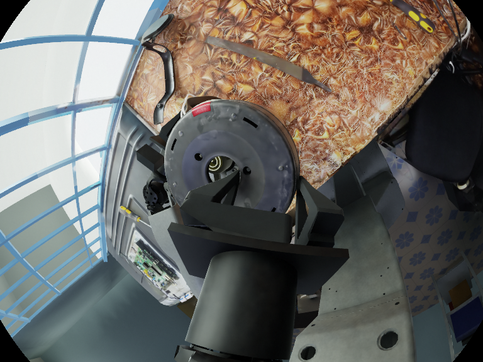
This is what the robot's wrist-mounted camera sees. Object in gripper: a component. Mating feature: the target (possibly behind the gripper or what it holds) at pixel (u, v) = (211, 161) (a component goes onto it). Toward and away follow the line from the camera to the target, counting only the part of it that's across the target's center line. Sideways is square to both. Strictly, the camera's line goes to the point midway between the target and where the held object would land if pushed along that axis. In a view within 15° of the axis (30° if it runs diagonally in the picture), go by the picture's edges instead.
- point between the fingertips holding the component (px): (268, 177)
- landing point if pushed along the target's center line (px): (234, 165)
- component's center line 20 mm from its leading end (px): (223, 173)
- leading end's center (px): (230, 168)

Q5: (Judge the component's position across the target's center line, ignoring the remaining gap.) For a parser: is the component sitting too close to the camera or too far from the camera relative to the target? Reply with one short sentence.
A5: It is too close to the camera.

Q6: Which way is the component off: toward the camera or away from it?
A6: Toward the camera, 23.7 mm.

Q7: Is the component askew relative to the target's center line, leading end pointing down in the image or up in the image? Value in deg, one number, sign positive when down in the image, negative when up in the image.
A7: +0.8
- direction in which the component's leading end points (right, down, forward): [0.33, -0.34, 0.88]

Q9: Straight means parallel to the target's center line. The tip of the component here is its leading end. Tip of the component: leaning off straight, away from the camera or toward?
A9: Away

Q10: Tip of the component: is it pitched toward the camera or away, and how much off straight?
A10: Away, 4.3°
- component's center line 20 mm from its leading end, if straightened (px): (222, 174)
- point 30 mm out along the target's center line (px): (198, 169)
